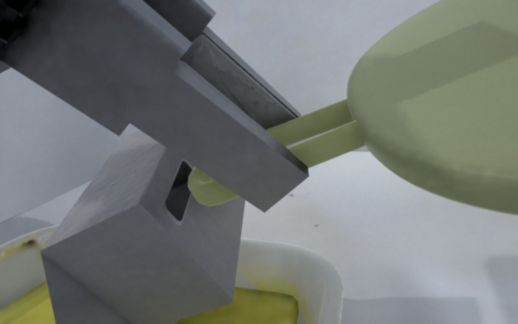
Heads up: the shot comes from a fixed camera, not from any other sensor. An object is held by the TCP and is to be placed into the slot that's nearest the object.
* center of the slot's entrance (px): x=182, y=188
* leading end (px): x=192, y=184
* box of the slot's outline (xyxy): [163, 158, 196, 223]
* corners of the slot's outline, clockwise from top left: x=183, y=158, x=196, y=175, x=180, y=223, x=163, y=205
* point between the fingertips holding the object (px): x=282, y=155
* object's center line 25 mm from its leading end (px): x=264, y=156
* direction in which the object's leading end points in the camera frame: [-0.90, 0.35, 0.27]
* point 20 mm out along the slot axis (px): x=235, y=163
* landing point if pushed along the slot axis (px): x=182, y=189
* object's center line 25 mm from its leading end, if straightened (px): x=261, y=152
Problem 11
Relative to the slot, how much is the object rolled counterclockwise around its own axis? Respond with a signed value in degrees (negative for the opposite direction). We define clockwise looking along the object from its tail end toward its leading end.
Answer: -1
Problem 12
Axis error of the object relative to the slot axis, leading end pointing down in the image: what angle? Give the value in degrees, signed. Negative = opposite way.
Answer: -3
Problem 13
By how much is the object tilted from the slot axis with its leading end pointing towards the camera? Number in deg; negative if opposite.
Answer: 2
